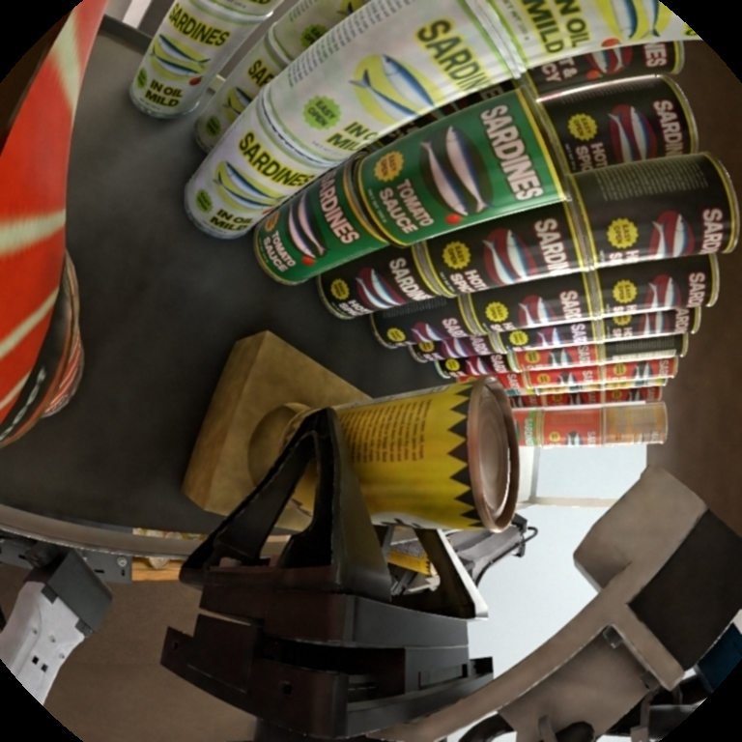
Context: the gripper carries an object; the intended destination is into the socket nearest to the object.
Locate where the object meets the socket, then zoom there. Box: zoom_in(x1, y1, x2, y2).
zoom_in(140, 360, 490, 710)
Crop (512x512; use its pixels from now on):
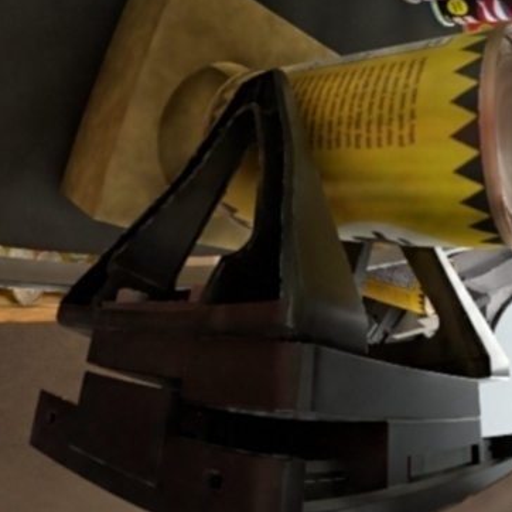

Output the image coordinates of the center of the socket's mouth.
(225, 140)

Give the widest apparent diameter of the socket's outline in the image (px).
153

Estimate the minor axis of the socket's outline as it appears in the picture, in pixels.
125

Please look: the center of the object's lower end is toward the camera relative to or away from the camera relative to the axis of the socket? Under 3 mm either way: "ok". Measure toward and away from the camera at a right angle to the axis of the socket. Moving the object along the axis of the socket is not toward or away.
away

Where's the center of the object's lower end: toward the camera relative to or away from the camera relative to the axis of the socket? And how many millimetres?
4.6 mm away

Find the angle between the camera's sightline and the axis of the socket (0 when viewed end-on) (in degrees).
37

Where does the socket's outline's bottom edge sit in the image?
(212, 216)

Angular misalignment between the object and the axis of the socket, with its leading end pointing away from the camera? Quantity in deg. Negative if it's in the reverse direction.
-1

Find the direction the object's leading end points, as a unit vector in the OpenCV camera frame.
[-0.79, 0.20, 0.58]

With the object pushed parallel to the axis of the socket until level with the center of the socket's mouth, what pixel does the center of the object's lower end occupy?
(235, 144)

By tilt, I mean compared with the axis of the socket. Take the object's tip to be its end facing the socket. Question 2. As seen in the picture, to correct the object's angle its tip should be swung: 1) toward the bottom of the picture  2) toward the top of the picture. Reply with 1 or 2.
2

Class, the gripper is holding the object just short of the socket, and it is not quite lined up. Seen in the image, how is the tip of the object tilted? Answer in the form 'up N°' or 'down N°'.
down 8°

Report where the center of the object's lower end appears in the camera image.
(264, 150)

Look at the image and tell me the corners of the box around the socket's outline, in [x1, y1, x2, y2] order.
[157, 62, 282, 215]
